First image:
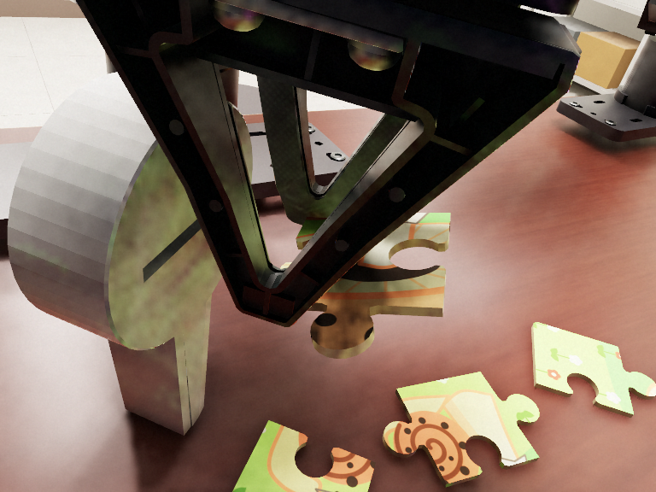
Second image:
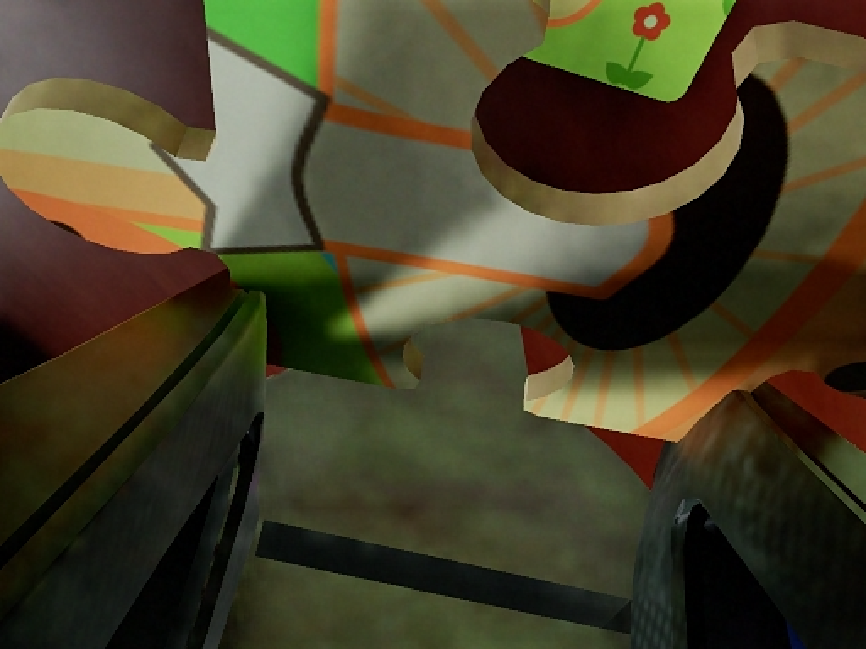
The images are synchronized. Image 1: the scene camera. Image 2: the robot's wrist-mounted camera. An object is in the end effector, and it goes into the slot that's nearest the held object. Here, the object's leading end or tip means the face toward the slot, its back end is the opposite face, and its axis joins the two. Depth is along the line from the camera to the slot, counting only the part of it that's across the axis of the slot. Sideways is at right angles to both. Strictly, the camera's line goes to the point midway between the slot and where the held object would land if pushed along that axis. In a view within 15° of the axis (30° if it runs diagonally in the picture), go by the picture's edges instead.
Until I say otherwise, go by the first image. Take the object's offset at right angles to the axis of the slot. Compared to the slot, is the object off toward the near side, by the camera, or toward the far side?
Toward the far side, 8.2 mm.

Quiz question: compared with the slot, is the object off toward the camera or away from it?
Away from it

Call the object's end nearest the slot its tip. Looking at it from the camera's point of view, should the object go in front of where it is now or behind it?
front

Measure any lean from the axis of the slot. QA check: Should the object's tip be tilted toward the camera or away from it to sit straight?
The tip should be tilted 6.3° toward the camera.

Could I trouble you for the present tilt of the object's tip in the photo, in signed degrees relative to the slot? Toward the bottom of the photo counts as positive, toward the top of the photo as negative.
+17.7°

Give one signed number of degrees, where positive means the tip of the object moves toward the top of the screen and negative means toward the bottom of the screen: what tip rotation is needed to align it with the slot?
17.7

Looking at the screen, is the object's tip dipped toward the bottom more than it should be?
Yes

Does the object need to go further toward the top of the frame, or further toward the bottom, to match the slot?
Further toward the bottom

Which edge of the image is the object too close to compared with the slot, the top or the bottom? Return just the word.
top

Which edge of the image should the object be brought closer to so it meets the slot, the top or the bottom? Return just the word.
bottom
